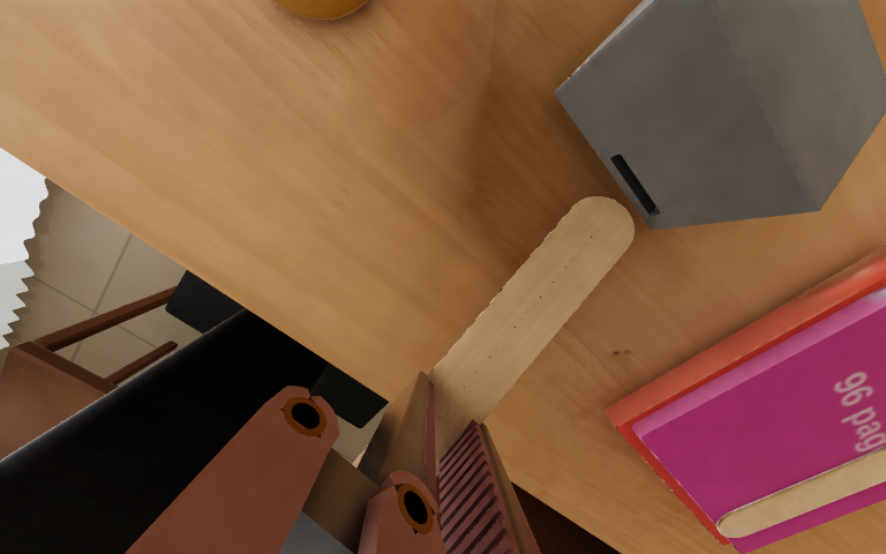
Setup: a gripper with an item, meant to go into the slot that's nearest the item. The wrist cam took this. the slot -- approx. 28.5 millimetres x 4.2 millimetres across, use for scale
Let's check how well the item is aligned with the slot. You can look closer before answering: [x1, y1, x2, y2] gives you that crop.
[470, 150, 760, 440]
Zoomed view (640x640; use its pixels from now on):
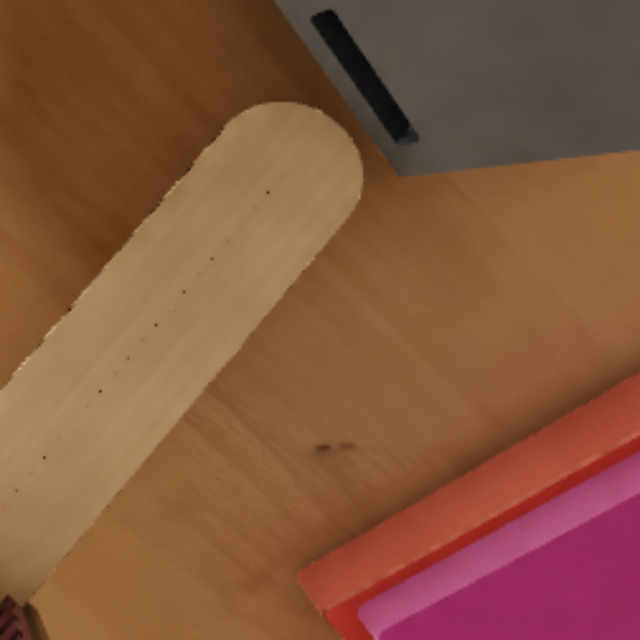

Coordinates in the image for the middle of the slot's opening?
(366, 80)

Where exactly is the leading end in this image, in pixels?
(329, 119)

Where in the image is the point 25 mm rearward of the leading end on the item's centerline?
(239, 224)

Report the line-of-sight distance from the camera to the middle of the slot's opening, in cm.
12.4 cm

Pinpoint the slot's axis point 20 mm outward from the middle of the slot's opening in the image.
(296, 165)

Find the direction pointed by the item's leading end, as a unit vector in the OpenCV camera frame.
[0.66, -0.75, 0.04]

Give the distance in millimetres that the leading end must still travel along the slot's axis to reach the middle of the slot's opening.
3.4 mm

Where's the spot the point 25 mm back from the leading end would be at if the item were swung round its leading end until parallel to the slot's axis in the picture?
(245, 220)

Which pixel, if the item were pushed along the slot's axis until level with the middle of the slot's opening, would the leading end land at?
(340, 106)

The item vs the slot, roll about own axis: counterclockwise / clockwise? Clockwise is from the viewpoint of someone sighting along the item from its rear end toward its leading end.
counterclockwise

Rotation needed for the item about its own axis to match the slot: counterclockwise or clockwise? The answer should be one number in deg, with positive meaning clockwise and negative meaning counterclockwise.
22

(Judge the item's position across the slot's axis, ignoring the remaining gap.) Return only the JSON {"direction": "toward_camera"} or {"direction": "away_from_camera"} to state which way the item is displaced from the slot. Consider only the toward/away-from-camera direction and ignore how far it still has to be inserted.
{"direction": "away_from_camera"}

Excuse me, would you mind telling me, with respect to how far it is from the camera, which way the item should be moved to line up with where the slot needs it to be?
Nearer the camera

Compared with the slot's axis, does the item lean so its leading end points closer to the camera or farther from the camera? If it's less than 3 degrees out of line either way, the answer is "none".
closer

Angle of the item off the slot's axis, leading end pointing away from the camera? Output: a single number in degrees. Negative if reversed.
-6

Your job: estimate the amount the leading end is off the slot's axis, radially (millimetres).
7.6
